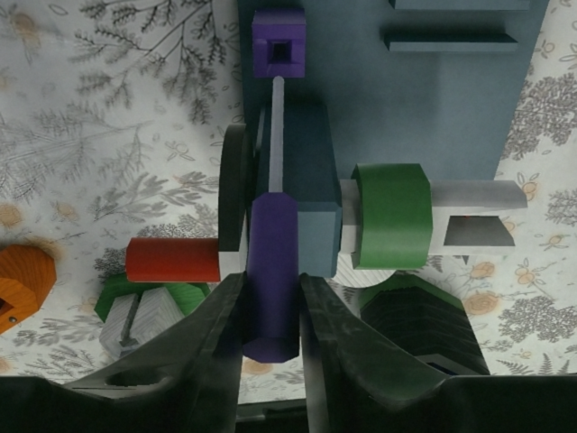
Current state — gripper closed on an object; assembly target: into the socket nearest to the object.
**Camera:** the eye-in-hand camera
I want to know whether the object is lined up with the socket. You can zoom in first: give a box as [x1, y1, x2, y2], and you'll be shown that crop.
[210, 10, 320, 120]
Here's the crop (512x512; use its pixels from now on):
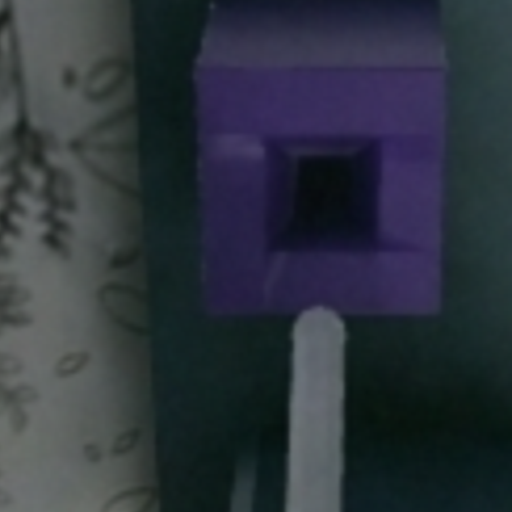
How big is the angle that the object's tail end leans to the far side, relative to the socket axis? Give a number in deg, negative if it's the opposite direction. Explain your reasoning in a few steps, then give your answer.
If it were straight, the object would be seen about 20° from end-on
It's seen about 31° from end-on
Its tail end leans 31 - 20 = 11° to the far side, so its leading end points to the near side
Final answer: 11
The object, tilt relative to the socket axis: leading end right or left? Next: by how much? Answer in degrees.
1° left
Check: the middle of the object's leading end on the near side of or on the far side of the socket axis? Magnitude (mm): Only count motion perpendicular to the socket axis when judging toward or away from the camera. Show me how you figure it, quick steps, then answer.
Leading end at (319, 320), socket at (321, 195)
Gap along the axis ≈ 14.4 mm
Pushed straight in, it lands at (322, 274)
Its miss has a component of 79.2 px to the far side
Scale that way ≈ 9.32 px/mm
Offset = 79.2 / 9.32 = 8.5 mm
Final answer: 8.5 mm to the far side
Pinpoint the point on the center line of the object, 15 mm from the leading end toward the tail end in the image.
(317, 403)
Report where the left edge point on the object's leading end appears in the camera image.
(296, 319)
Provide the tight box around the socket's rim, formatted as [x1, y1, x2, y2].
[267, 140, 374, 248]
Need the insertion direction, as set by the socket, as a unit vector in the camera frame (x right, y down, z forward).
[0.01, -0.59, 0.81]
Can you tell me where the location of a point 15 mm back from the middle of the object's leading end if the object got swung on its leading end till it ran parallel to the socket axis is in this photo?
(315, 374)
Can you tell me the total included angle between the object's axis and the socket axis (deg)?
12
